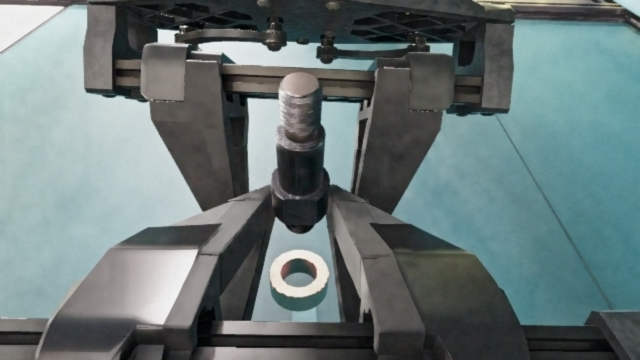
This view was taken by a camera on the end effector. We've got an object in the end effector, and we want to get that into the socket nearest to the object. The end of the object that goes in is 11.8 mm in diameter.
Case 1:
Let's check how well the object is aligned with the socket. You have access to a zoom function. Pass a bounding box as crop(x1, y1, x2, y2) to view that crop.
crop(210, 100, 430, 320)
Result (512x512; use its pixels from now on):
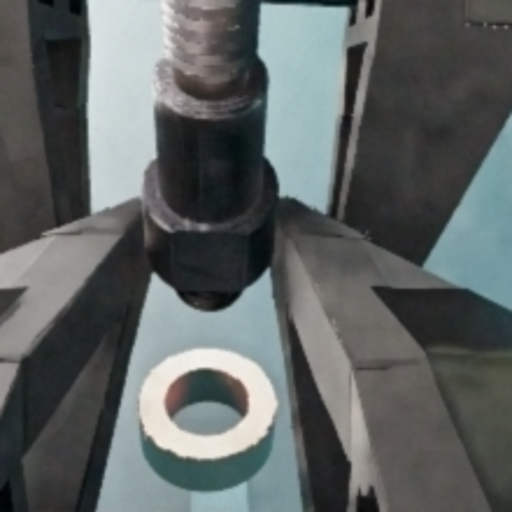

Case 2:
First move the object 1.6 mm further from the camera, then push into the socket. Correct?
Not yet. That move goes the wrong way. Tilt the object's tail end 11.1 deg further from the camera, pivoting on its leading end. Shift the object 1.6 mm nearer to the camera. Then guide it straight in.

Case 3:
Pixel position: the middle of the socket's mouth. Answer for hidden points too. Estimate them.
(207, 400)

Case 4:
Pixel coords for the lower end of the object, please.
(208, 285)

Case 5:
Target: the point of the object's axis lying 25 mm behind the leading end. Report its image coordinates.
(208, 190)

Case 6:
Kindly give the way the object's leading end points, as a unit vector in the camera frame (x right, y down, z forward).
[-0.04, 0.63, 0.77]

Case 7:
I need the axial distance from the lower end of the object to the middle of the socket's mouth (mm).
28.0

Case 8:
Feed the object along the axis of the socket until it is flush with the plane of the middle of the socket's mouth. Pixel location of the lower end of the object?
(208, 394)

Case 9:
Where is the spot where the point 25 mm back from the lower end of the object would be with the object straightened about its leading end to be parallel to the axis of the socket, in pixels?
(208, 167)
